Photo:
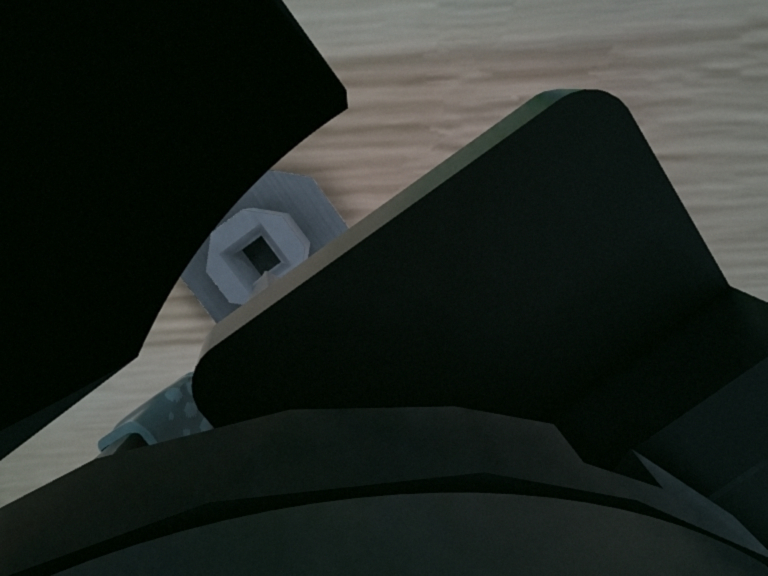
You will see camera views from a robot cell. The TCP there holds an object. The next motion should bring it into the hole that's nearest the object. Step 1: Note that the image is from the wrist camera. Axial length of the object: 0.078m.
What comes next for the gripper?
Swing the object's tail end 9° left and 13° toward the top of the picture, pivoting on its leading end. Turn it 22° clockwise, as seen from its tail end. Move the object 7 mm left and 4 mm toward the top of the picture. Then guide it straight in.
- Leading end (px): (271, 289)
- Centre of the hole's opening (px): (255, 259)
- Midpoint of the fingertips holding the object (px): (290, 372)
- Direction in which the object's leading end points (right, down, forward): [-0.19, -0.35, 0.92]
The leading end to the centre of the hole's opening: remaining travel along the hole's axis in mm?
Hard to tell from nearly end-on: probably 18 to 39 mm. A look from the side would help.
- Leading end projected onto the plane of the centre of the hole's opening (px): (282, 276)
